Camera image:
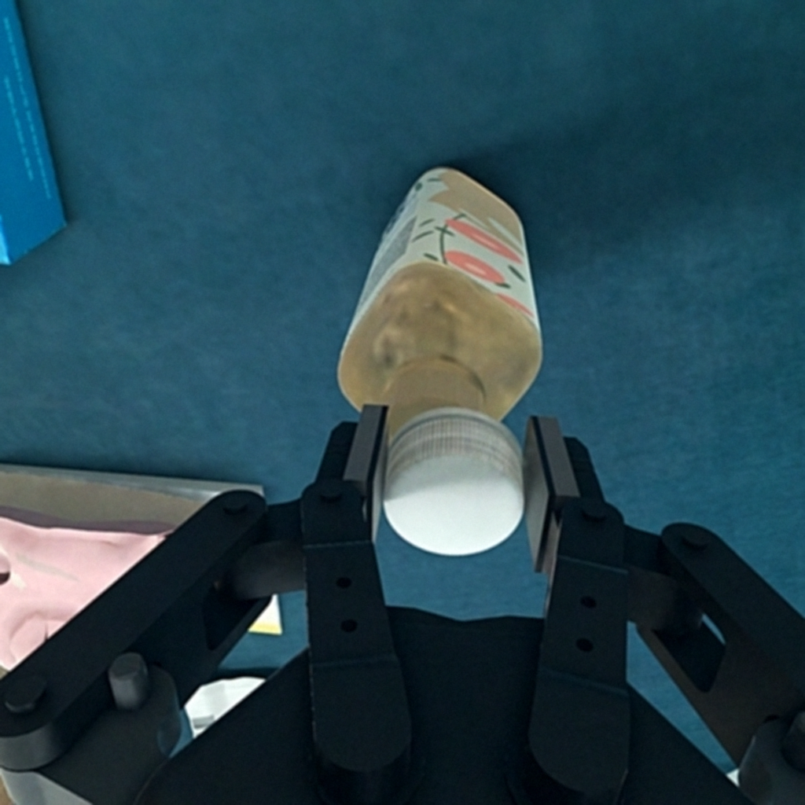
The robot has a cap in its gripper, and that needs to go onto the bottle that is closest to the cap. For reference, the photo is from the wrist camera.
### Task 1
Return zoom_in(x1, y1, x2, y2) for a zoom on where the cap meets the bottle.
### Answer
zoom_in(330, 320, 660, 650)
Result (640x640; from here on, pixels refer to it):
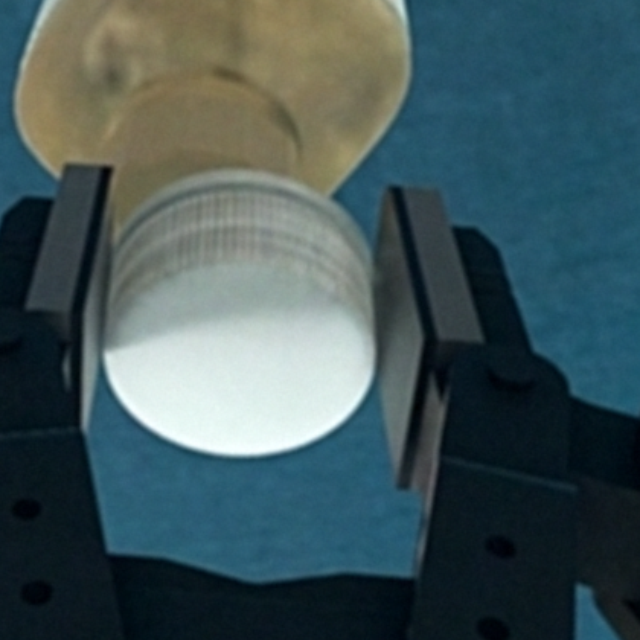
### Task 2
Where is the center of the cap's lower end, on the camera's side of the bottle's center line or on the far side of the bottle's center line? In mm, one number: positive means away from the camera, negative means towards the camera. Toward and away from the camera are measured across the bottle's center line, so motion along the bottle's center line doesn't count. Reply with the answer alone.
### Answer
3.1
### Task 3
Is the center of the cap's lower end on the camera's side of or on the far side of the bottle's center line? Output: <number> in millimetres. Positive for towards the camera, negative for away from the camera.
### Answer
-3.1
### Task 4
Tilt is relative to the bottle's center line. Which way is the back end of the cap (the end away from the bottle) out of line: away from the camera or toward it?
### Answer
Away from the camera
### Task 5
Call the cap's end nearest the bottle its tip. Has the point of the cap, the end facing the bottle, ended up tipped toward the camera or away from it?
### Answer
Toward the camera
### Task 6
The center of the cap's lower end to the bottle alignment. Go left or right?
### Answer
Left
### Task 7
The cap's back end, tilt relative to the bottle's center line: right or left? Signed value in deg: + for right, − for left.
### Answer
1
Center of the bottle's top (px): [192, 241]
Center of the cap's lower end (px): [239, 275]
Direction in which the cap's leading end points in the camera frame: [0.07, -0.57, 0.82]
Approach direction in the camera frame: [0.09, -0.54, 0.84]
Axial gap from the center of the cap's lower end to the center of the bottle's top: 2.9 mm
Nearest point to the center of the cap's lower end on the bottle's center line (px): [191, 254]
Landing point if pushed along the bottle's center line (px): [240, 262]
